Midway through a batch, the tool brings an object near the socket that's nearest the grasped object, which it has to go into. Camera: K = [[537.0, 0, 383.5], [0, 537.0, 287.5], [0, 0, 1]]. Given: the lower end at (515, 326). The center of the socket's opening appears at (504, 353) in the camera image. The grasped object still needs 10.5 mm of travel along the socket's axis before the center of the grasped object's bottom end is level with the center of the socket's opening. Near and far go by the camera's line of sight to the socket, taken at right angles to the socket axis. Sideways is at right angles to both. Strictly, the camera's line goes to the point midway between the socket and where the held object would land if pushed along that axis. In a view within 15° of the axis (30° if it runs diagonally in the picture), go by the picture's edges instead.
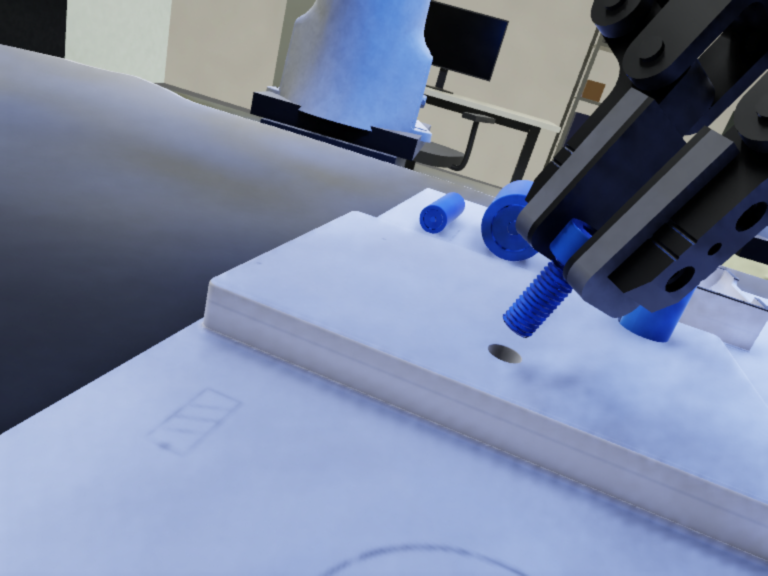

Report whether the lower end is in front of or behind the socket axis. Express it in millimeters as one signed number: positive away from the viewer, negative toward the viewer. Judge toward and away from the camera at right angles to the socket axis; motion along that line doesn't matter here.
-6.2
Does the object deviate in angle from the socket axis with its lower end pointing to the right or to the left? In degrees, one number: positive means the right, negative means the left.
-18.3
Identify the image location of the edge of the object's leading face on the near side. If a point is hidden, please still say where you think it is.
(513, 333)
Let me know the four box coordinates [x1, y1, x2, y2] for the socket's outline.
[488, 343, 521, 362]
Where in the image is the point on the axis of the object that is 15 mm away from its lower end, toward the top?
(556, 281)
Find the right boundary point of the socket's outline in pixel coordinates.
(521, 360)
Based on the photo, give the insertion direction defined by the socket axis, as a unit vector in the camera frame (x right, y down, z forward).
[-0.25, 0.89, 0.38]
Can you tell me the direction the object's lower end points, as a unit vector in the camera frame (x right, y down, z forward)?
[-0.51, 0.73, 0.46]
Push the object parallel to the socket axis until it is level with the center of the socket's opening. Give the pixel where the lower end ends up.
(501, 362)
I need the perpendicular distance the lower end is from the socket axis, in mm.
6.2 mm
